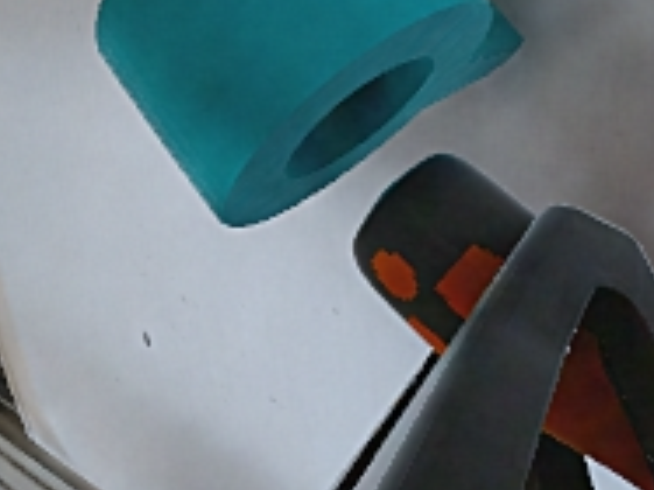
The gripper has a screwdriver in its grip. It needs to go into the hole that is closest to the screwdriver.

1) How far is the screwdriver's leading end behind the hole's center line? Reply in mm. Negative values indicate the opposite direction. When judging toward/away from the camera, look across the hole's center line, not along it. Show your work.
Leading end at [387, 192], hole at [360, 118]
Gap along the axis ≈ 8.5 mm
Pushed straight in, it lands at [352, 148]
Its miss has a component of 18.3 px away from the viewer
Scale that way ≈ 1.62 px/mm
Offset = 18.3 / 1.62 = 11.3 mm
Answer: 11.3
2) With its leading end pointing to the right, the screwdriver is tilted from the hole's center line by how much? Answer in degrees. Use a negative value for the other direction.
-8
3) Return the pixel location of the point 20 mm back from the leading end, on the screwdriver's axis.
[487, 283]
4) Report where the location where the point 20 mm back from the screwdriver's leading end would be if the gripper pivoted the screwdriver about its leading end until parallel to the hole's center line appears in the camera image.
[473, 297]
